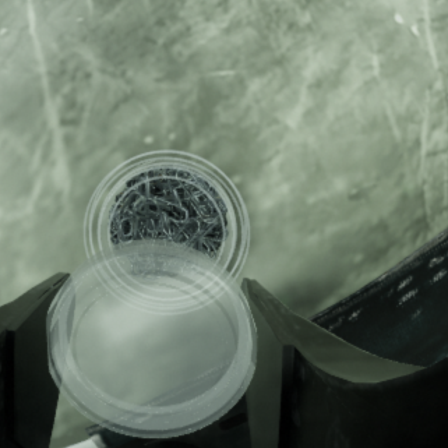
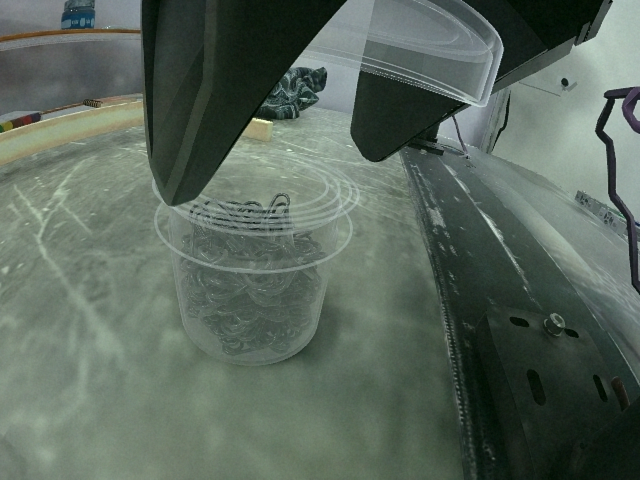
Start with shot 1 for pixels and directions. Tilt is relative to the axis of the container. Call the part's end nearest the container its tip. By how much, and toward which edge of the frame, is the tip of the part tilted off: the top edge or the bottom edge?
4° toward the top edge
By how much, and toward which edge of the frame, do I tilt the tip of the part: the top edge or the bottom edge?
4° toward the bottom edge
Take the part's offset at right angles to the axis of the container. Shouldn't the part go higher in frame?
Yes
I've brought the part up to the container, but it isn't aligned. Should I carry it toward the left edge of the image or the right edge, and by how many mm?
The right edge, 2.9 mm
